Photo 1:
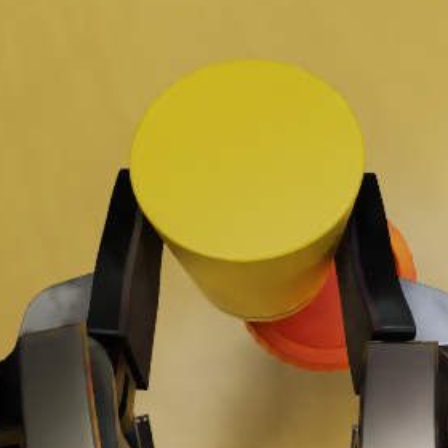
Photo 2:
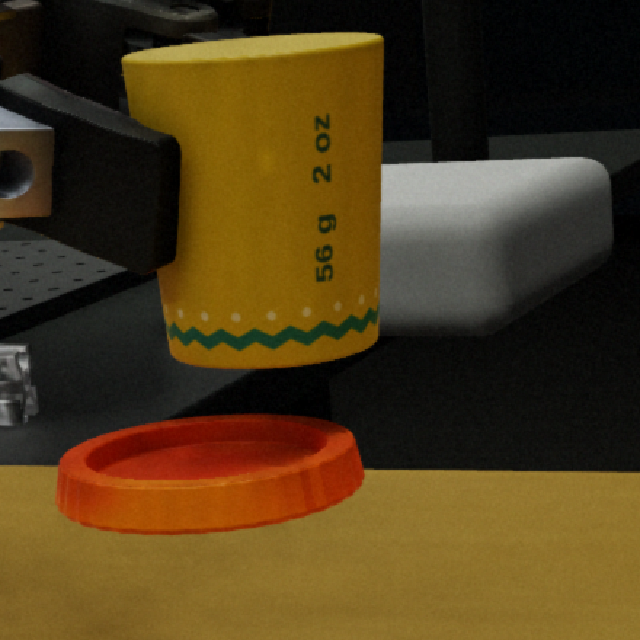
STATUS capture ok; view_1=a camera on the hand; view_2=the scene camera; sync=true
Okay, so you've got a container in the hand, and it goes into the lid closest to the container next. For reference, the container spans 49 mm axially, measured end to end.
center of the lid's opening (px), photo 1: [326, 276]
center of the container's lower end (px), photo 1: [260, 255]
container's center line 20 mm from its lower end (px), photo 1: [255, 220]
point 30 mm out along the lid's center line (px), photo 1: [330, 232]
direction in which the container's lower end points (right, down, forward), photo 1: [-0.02, 0.59, 0.81]
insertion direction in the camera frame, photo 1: [0.00, 0.57, 0.82]
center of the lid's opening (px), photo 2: [206, 447]
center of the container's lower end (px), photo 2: [274, 345]
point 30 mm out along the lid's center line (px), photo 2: [189, 264]
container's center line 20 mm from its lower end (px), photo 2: [265, 225]
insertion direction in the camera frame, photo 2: [0.09, 0.97, 0.22]
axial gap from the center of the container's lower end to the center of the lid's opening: 13.7 mm
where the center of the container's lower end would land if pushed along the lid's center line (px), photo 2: [280, 426]
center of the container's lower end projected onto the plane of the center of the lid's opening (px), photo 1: [263, 273]

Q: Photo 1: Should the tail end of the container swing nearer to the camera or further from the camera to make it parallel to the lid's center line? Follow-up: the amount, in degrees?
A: 1 degree nearer

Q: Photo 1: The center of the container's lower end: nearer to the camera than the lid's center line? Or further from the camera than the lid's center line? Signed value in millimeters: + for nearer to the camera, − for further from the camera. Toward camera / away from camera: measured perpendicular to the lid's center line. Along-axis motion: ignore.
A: -1.7

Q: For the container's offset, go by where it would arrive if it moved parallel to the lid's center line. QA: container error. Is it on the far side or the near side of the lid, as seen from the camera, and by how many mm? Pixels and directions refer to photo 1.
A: Far side, 1.7 mm

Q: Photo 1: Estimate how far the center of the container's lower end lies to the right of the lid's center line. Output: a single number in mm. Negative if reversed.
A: -16.5

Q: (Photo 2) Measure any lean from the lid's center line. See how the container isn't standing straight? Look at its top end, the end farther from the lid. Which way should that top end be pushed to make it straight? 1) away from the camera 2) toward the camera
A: 1
